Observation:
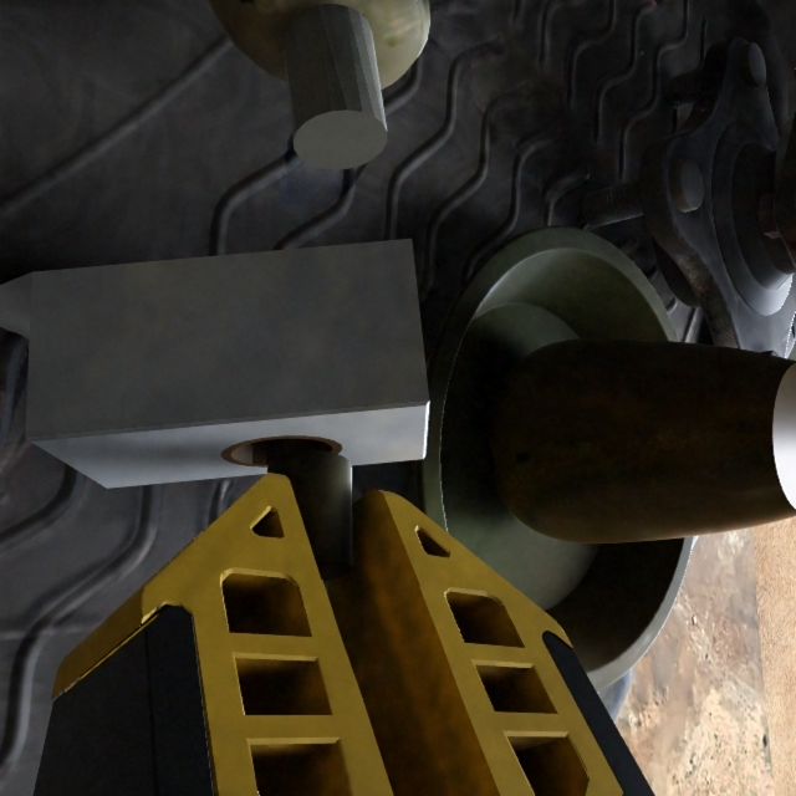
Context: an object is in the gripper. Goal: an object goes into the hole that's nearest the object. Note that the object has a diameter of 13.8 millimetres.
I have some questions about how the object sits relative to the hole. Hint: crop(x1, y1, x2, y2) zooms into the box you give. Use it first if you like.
crop(210, 380, 460, 630)
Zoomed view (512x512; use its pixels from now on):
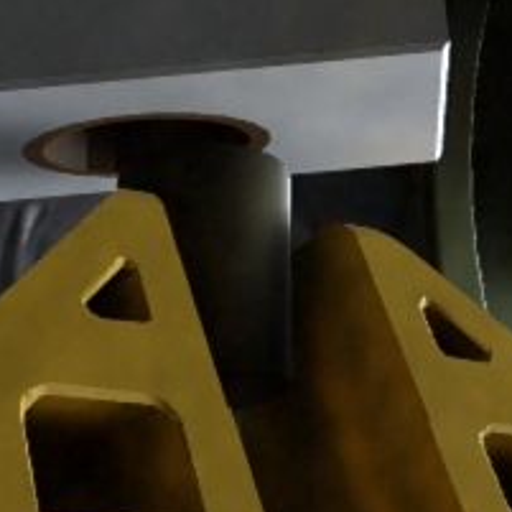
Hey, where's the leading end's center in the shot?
[203, 174]
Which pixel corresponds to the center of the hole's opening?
[147, 147]
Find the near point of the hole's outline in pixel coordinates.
[144, 119]
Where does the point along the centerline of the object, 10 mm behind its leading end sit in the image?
[207, 293]
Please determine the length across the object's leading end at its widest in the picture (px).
171 px
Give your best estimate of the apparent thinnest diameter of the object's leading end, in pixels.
63 px
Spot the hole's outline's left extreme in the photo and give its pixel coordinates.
[42, 153]
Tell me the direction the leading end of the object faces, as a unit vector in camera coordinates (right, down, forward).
[-0.07, -0.90, 0.44]
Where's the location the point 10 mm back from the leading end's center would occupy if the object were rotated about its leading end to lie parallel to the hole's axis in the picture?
[211, 297]
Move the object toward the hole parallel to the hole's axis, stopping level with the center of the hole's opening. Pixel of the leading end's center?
[202, 152]
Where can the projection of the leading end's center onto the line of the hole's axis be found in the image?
[148, 169]
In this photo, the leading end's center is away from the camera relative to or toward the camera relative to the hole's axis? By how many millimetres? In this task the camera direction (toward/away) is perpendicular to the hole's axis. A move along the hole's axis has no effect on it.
Away, 2.9 mm
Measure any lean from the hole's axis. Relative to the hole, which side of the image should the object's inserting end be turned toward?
Left
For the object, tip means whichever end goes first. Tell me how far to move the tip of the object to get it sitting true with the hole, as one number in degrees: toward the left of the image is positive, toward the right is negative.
2°
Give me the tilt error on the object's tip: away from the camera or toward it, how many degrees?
Away from the camera, 8°
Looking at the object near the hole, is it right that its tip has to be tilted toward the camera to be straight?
Yes
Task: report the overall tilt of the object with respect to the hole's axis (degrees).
8°
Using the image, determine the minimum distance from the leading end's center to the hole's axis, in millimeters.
5.2 mm
